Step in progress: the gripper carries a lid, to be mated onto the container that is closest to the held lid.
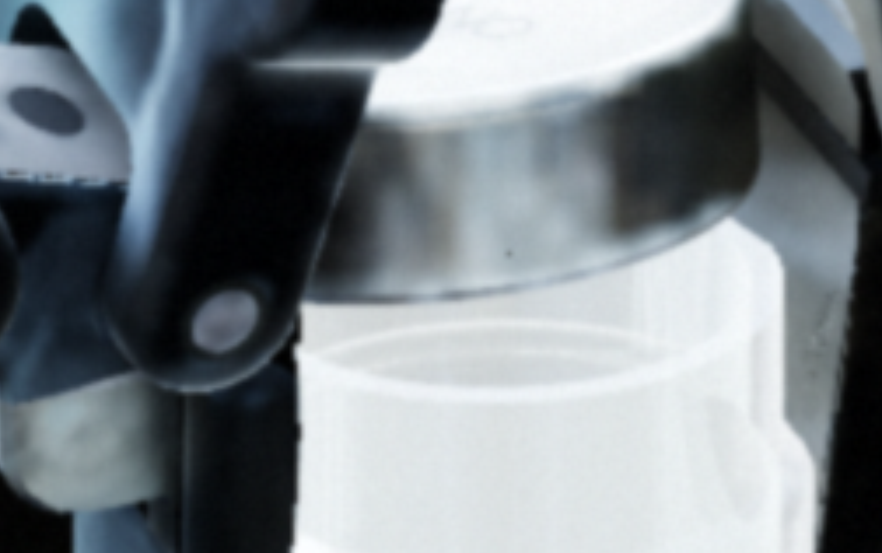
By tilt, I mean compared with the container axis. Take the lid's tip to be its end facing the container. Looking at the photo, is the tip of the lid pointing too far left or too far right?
It's pointing too far right.

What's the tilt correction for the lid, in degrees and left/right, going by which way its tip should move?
4° left

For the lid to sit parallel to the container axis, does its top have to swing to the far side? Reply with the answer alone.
no

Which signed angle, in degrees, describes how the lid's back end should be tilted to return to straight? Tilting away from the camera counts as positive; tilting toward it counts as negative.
-4°

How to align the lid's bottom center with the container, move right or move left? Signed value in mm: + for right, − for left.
4.1

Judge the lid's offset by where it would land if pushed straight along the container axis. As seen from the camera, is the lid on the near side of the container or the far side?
far

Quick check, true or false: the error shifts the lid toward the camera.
False

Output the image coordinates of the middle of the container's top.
(499, 276)

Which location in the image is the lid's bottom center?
(437, 190)

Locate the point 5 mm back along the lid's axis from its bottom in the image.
(431, 120)

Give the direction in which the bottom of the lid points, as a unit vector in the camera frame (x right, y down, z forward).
[0.06, 0.92, 0.40]

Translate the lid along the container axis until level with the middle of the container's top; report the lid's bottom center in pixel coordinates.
(438, 246)

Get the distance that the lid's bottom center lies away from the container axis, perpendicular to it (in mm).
6.5 mm

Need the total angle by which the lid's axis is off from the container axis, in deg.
6°
